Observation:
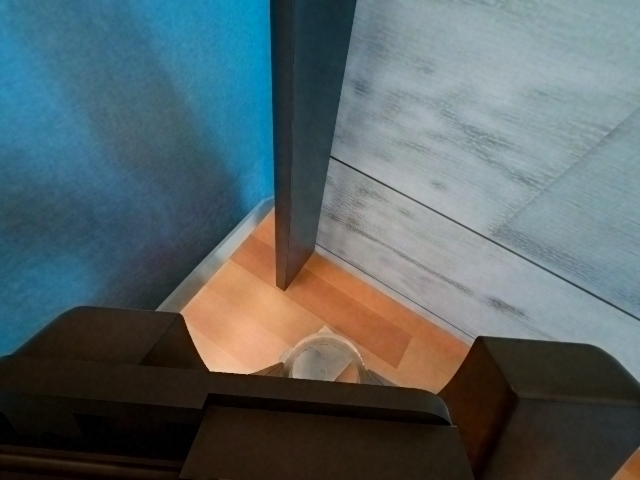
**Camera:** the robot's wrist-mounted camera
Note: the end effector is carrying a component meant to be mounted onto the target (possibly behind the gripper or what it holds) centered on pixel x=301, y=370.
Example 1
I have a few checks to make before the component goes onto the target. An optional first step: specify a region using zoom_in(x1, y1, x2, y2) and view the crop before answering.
zoom_in(240, 280, 400, 440)
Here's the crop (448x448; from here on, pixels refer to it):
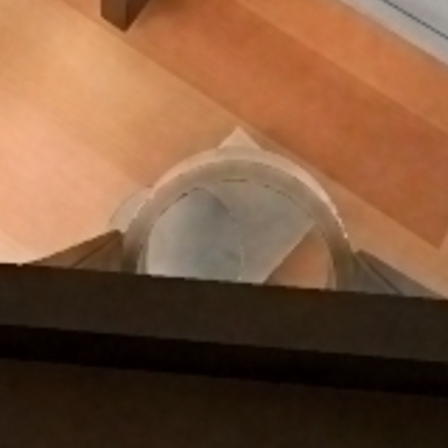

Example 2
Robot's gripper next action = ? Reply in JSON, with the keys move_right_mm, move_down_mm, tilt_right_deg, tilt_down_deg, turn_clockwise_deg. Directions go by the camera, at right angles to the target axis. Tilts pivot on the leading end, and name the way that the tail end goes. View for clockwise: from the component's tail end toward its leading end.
{"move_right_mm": -11.4, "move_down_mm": -2.7, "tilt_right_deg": 6, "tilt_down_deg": -20, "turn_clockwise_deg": 0}

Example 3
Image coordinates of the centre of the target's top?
(172, 254)

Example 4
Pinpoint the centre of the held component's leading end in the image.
(237, 259)

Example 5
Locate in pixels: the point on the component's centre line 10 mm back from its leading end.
(236, 276)

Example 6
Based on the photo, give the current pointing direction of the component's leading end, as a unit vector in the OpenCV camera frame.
[0.03, 0.14, 0.99]

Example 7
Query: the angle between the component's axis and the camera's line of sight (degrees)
15°

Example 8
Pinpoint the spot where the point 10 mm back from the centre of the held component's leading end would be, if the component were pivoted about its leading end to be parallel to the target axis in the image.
(242, 254)

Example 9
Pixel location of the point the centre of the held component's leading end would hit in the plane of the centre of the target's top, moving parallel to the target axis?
(228, 269)

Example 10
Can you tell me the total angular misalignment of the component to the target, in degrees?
21°
